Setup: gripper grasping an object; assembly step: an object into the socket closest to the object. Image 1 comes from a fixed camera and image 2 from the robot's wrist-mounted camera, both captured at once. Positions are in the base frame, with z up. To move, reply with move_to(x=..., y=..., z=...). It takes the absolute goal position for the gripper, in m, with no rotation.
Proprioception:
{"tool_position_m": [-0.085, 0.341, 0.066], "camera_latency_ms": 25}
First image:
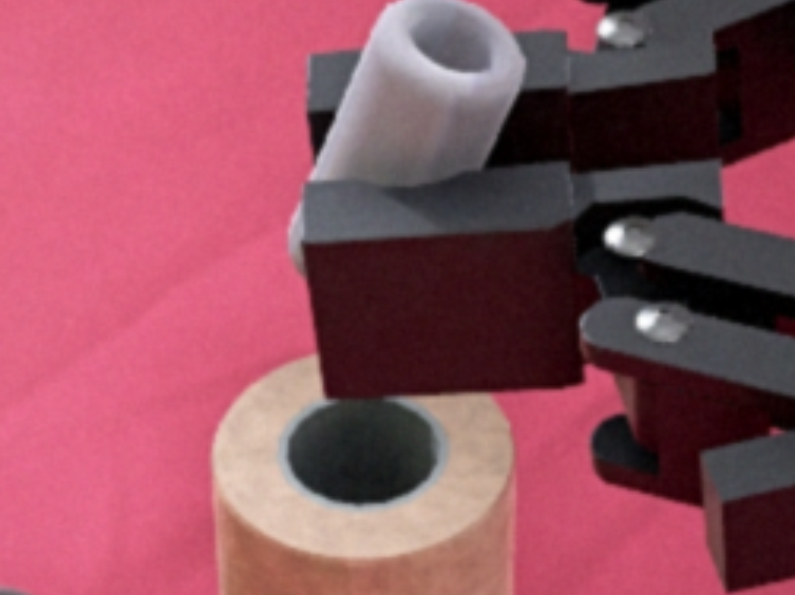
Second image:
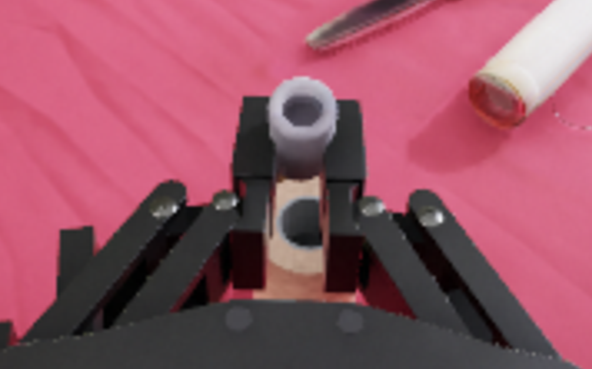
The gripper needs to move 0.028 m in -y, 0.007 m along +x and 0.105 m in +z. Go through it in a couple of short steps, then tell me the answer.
Now at [-0.085, 0.341, 0.066]
Move by [0.007, -0.028, 0.105]
x: -0.085 + 0.007 = -0.078
y: 0.341 - 0.028 = 0.313
z: 0.066 + 0.105 = 0.171
=> move_to(x=-0.078, y=0.313, z=0.171)
